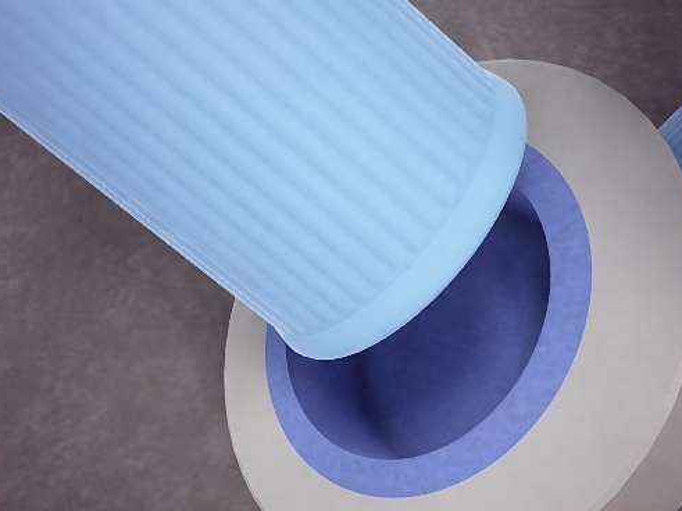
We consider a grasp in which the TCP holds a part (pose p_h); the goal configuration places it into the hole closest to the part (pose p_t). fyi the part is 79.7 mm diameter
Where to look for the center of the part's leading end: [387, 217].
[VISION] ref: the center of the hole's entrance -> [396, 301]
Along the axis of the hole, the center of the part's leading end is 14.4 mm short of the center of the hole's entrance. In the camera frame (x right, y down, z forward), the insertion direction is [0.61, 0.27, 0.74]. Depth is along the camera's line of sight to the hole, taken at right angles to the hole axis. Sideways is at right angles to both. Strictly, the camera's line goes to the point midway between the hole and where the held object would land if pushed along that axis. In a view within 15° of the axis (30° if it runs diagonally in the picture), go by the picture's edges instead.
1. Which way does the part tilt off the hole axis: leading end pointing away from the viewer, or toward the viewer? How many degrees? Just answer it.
toward, 18°
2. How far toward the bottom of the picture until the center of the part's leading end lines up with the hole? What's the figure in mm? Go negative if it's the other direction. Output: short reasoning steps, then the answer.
Leading end at [387, 217], hole at [396, 301]
Gap along the axis ≈ 14.4 mm
Pushed straight in, it lands at [419, 240]
Its miss has a component of 63.6 px toward the top of the picture
Scale that way ≈ 3.84 px/mm
Offset = 63.6 / 3.84 = 16.6 mm
Final answer: 16.6
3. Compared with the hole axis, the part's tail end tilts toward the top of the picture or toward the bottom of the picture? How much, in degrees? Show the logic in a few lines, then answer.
Leading end at [387, 217]
50 mm back along its center line: [215, 72]
If it were straight, that would be at [227, 100]
The difference has a component of 23.5 px toward the top of the picture
At about 5.36 px/mm, that's 23.5 / 5.36 = 4.4 mm
Its tail end leans asin(4.4 / 50) = 5° that way, so its leading end points toward the bottom of the picture
Final answer: up, 5°
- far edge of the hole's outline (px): [314, 242]
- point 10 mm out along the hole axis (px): [374, 288]
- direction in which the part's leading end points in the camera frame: [0.71, 0.48, 0.51]
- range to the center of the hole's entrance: 15.1 cm
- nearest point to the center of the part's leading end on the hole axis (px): [363, 282]
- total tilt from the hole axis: 19°
